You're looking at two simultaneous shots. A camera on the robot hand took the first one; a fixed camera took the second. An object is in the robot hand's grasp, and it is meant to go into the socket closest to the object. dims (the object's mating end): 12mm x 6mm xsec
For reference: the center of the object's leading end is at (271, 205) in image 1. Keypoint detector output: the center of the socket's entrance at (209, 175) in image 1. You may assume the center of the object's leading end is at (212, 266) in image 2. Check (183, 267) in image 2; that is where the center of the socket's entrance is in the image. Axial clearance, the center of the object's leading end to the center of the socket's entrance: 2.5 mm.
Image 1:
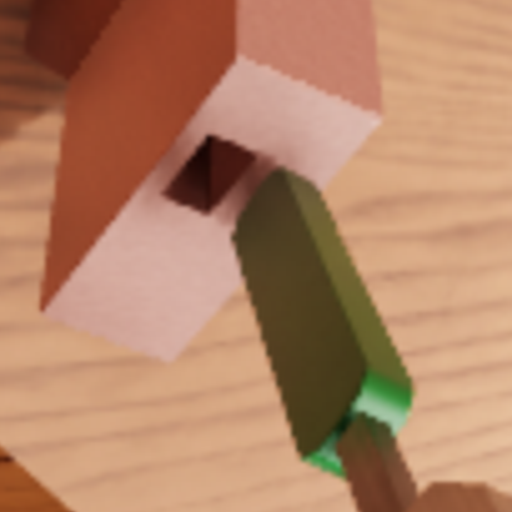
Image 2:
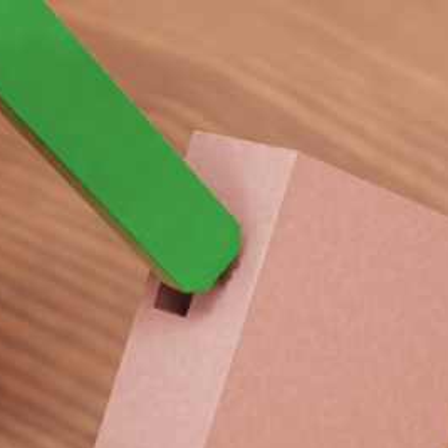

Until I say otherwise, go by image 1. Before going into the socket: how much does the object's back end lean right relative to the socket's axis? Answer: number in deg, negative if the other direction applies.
7

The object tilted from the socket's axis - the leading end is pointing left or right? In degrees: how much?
7 degrees left

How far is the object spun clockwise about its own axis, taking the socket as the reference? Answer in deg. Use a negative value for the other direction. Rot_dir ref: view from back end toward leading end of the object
5

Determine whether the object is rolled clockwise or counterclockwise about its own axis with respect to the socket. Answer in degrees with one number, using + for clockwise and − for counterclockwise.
5

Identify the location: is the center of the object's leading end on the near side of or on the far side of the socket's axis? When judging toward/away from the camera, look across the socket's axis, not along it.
far side

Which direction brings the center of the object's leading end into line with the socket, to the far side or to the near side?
near side

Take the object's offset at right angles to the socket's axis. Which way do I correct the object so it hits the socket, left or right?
left

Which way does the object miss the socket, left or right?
right

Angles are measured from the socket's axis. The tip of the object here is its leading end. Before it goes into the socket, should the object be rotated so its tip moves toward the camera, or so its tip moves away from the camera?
It should be rotated so its tip moves toward the camera.

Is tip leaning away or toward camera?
away
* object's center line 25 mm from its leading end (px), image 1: (301, 282)
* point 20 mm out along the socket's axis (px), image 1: (206, 289)
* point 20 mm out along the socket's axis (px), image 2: (75, 232)
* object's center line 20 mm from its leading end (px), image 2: (124, 169)
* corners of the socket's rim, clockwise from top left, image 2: (180, 217), (214, 226), (185, 318), (152, 307)
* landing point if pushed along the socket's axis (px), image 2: (225, 270)
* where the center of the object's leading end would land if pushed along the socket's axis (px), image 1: (271, 192)
